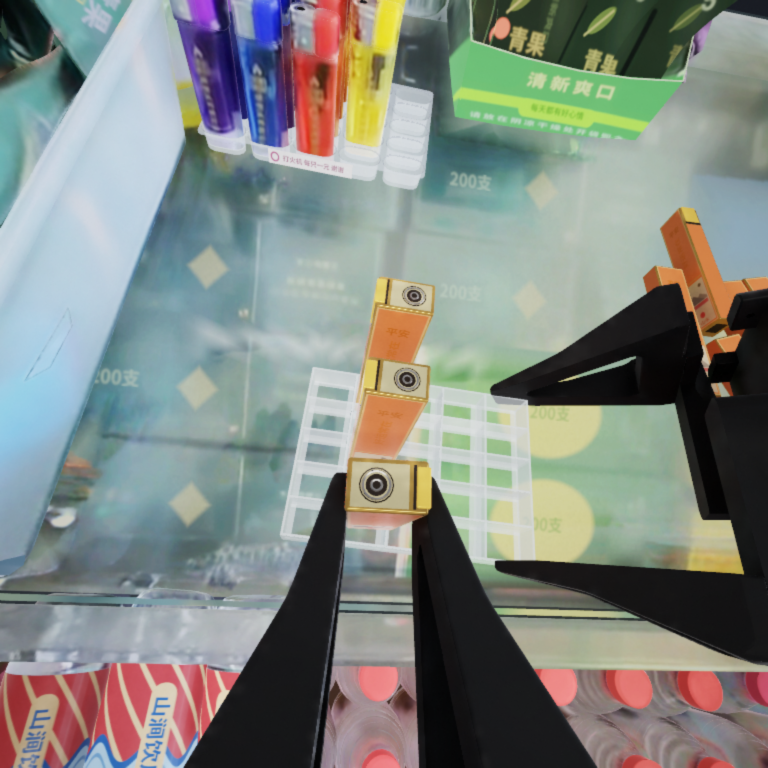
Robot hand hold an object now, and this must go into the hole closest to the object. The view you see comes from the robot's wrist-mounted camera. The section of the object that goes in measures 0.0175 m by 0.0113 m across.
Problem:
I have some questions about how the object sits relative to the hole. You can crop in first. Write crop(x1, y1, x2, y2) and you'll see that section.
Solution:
crop(300, 450, 420, 570)
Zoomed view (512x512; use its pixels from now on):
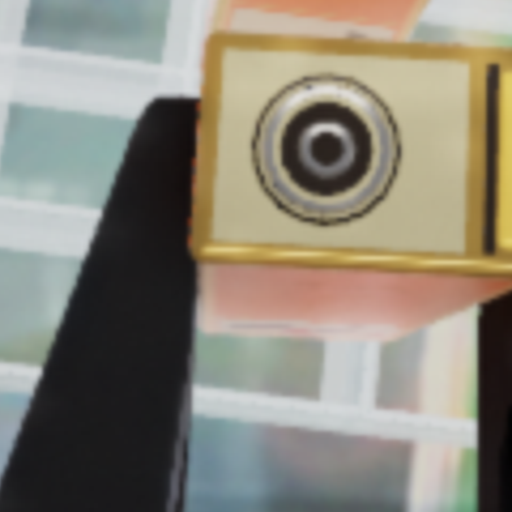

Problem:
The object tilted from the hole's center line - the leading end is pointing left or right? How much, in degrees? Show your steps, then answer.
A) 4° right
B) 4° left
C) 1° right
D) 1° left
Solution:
Leading end at (300, 271)
50 mm back along its center line: (335, 215)
If it were straight, that would be at (385, 143)
The difference has a component of 49.0 px left
At about 15.29 px/mm, that's 49.0 / 15.29 = 3.2 mm
Its rear end leans asin(3.2 / 50) = 4° that way, so its leading end points right
Final answer: A

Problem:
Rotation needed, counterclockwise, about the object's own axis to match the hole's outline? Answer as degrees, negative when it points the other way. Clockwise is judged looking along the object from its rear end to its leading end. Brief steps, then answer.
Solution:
Across its leading end, its midline runs from (201, 266) to (397, 276)
Matched to the hole, that would run from (202, 259) to (397, 283)
So it's rolled about 4° counterclockwise
Final answer: -4

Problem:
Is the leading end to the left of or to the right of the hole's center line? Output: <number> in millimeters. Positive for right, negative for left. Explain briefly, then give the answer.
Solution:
Leading end at (300, 271), hole at (265, 316)
Gap along the axis ≈ 1.5 mm
Pushed straight in, it lands at (298, 274)
Its miss has a component of 32.4 px right
Scale that way ≈ 11.18 px/mm
Offset = 32.4 / 11.18 = 2.9 mm
Final answer: 2.9

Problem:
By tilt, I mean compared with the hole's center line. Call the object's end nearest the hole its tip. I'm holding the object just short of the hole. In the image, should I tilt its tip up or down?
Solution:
Down

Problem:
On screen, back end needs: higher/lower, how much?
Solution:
Higher, 5°

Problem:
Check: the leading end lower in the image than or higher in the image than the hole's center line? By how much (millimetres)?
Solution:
Higher, 3.7 mm

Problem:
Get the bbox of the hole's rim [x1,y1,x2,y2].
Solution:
[150, 228, 374, 406]

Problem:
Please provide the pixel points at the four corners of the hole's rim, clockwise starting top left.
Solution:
(171, 228), (374, 254), (360, 406), (150, 380)

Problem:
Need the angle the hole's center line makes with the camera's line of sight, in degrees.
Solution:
10°

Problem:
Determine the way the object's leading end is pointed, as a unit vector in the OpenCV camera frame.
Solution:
[-0.07, 0.35, 0.94]

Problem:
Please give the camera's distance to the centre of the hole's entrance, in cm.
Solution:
17.6 cm

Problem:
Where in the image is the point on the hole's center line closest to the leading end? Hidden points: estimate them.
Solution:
(266, 313)
